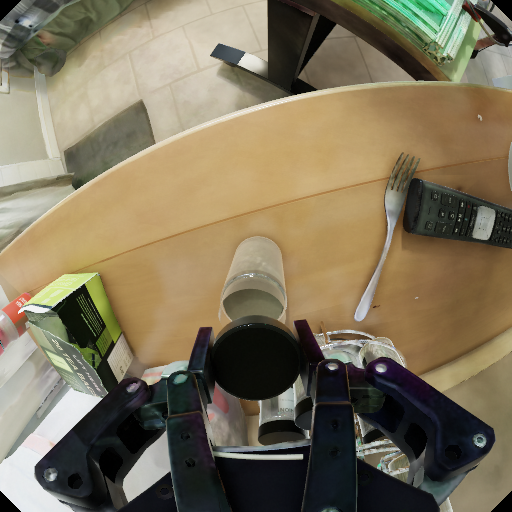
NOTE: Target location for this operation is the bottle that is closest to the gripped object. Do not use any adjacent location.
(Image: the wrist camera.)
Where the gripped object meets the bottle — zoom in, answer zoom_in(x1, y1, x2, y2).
zoom_in(170, 260, 340, 430)
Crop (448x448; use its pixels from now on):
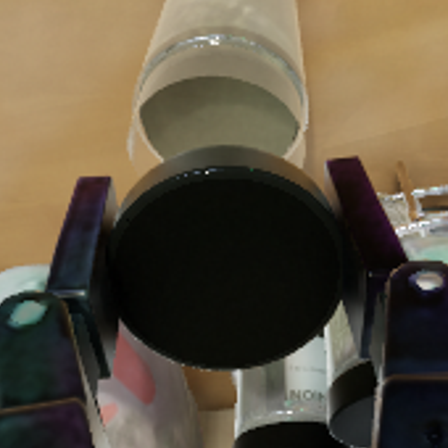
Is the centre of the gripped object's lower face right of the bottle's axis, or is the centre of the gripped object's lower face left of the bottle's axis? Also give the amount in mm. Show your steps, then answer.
Leading end at (225, 249), bottle at (219, 121)
Gap along the axis ≈ 34.8 mm
Pushed straight on, it lands at (232, 146)
Its miss has a component of 16.0 px right
Scale that way ≈ 4.16 px/mm
Offset = 16.0 / 4.16 = 3.8 mm
Answer: 3.8 mm right
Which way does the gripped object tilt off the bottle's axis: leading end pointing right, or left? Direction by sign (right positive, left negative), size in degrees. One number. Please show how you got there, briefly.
Leading end at (225, 249)
10 mm back along its center line: (226, 274)
If it were straight, that would be at (222, 286)
The difference has a component of 2.4 px right
At about 5.39 px/mm, that's 2.4 / 5.39 = 0.4 mm
Its tail end leans asin(0.4 / 10) = 2° that way, so its leading end points left
Answer: -2
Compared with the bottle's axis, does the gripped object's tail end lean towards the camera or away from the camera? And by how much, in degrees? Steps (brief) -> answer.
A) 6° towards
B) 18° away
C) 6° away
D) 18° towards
If it were straight, the gripped object would be seen about 46° from end-on
It's seen about 28° from end-on
Its tail end leans 46 - 28 = 18° towards the camera, so its leading end points away from the camera
Answer: D
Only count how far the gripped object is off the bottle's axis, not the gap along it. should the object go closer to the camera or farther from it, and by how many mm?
closer to the camera, 7.1 mm
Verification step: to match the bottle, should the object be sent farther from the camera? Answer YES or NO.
NO
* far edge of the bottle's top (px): (214, 181)
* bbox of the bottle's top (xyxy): [142, 54, 296, 180]
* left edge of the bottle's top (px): (141, 114)
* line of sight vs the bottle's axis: 35°
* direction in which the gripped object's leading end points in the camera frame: [-0.02, -0.08, 1.00]
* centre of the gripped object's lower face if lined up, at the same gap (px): (207, 222)
